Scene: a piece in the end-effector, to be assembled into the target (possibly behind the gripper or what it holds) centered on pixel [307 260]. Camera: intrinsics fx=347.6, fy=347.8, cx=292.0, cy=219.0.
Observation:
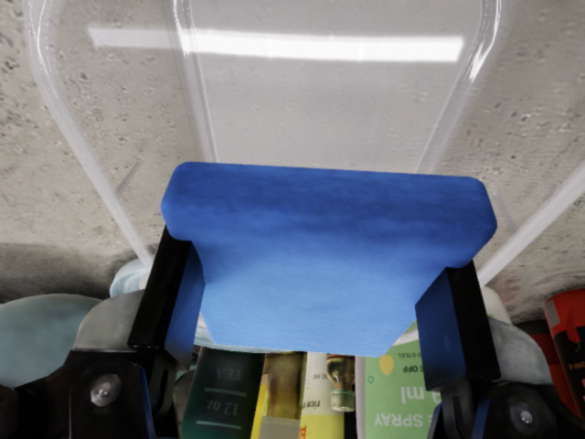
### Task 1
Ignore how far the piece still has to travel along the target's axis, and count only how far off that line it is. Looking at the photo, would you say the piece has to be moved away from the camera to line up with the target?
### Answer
Yes

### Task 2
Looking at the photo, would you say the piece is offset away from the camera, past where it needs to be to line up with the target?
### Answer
No

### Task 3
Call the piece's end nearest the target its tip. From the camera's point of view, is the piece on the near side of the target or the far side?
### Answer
The near side.
